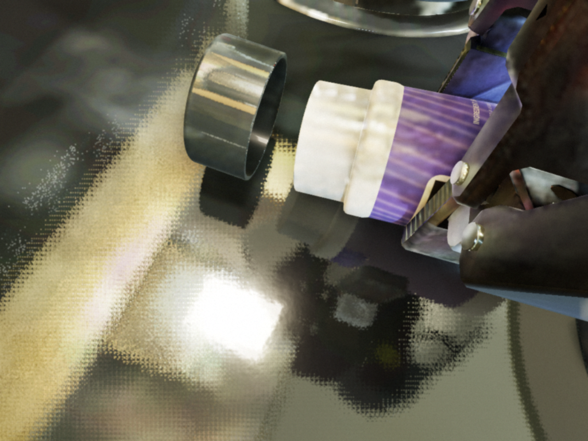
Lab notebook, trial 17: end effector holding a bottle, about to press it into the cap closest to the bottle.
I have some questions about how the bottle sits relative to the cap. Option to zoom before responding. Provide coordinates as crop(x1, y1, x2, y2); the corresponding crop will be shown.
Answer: crop(180, 0, 520, 340)
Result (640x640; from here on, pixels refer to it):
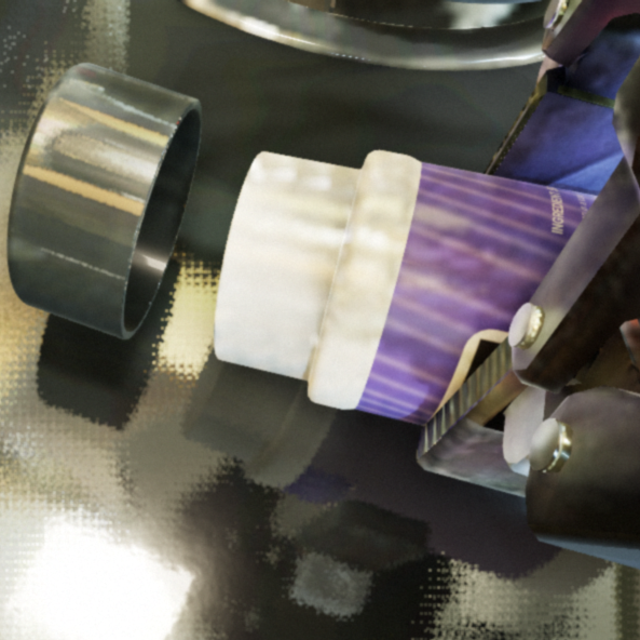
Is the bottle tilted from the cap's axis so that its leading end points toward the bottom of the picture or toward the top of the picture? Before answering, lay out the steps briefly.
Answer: Leading end at [241, 259]
30 mm back along its center line: [400, 294]
If it were straight, that would be at [391, 312]
The difference has a component of 19.8 px toward the top of the picture
At about 5.61 px/mm, that's 19.8 / 5.61 = 3.5 mm
Its tail end leans asin(3.5 / 30) = 7° that way, so its leading end points toward the bottom of the picture
So: Down
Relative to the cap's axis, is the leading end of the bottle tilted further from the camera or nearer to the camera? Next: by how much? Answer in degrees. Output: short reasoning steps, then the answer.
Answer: If it were straight, the bottle would be seen about 88° from end-on
It's seen about 81° from end-on
Its tail end leans 88 - 81 = 7° nearer to the camera, so its leading end points further from the camera
So: Further, 7°
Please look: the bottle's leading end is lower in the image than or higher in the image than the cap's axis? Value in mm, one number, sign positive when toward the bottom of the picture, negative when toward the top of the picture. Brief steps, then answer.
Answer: Leading end at [241, 259], cap at [163, 226]
Gap along the axis ≈ 15.6 mm
Pushed straight in, it lands at [162, 231]
Its miss has a component of 5.4 px toward the bottom of the picture
Scale that way ≈ 5.53 px/mm
Offset = 5.4 / 5.53 = 1.0 mm
So: +1.0
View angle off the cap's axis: 81°
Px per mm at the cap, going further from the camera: 0.9
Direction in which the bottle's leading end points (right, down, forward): [-0.96, -0.25, 0.14]
